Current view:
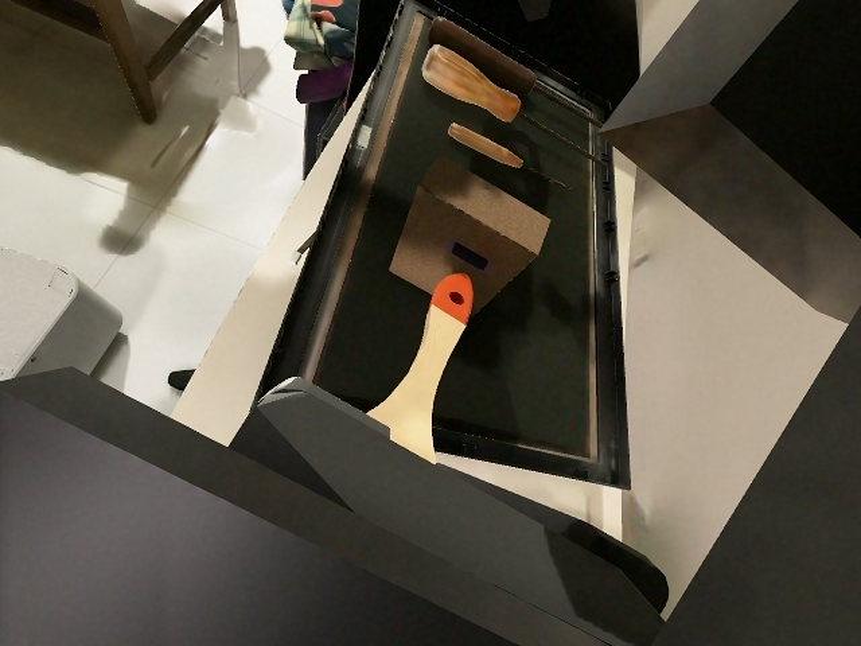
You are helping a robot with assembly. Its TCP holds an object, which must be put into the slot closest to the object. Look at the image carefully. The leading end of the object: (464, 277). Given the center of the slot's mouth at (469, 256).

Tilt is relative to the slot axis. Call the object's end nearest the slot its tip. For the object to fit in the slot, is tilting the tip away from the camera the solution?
No

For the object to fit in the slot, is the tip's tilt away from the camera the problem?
Yes

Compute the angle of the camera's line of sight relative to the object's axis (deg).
41

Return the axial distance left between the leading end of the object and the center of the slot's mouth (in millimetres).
16

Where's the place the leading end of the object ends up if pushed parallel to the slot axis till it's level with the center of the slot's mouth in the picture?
(473, 258)
